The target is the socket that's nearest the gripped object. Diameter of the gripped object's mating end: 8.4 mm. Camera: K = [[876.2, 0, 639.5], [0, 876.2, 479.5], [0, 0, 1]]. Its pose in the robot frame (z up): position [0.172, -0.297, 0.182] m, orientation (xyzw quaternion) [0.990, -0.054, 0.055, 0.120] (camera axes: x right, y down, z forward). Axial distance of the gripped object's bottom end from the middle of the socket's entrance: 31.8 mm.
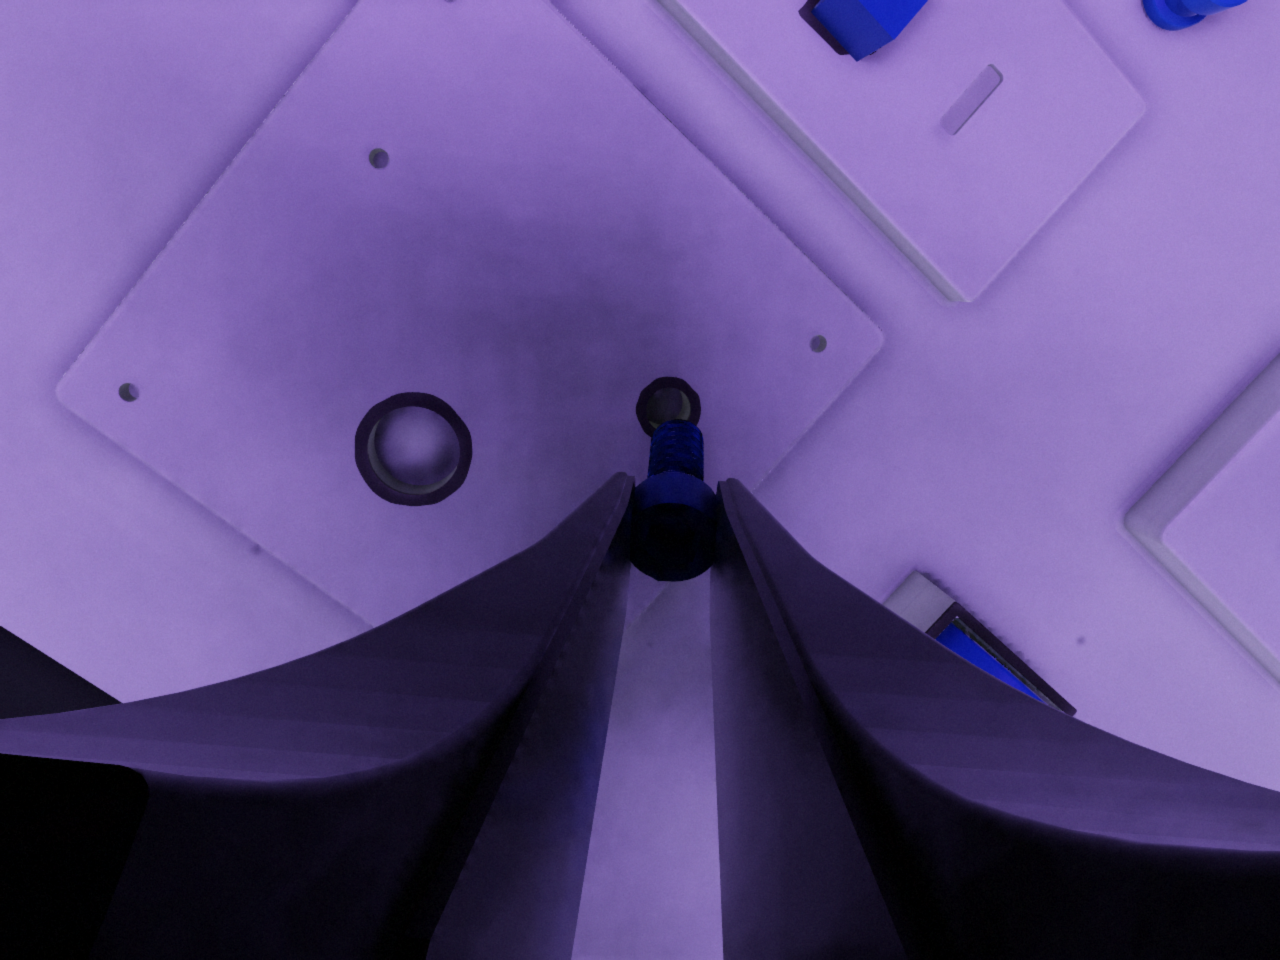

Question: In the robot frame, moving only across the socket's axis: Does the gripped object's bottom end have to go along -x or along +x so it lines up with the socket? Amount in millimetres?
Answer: +x, 3.5 mm
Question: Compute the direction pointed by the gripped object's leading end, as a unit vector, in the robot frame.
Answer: [0.21, 0.29, -0.94]
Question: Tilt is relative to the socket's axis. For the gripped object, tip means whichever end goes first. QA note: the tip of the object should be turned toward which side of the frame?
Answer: Left
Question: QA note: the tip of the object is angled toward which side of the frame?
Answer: Right
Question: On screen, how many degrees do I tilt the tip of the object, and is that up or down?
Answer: 18°, down
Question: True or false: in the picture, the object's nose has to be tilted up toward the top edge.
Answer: False
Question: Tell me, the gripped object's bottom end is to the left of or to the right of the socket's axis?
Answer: Left
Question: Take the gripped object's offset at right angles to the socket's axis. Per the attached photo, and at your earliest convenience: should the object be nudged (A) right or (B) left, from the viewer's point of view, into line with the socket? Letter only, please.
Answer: A
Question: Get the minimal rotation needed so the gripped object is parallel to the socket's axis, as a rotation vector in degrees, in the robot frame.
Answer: [-17, 12, 0]
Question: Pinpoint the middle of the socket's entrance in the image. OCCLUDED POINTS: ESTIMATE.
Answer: (668,410)
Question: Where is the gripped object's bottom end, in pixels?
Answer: (677,440)
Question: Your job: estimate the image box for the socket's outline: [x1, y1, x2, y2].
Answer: [646, 387, 690, 432]
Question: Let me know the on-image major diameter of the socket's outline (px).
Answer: 46 px
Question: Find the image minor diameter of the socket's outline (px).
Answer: 44 px
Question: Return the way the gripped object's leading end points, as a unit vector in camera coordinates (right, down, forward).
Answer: [0.06, -0.52, 0.85]
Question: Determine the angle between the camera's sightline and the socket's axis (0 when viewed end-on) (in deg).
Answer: 13°
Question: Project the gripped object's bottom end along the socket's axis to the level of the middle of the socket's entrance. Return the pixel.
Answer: (650,409)
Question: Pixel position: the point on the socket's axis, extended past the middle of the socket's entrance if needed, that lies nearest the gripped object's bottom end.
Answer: (699,441)
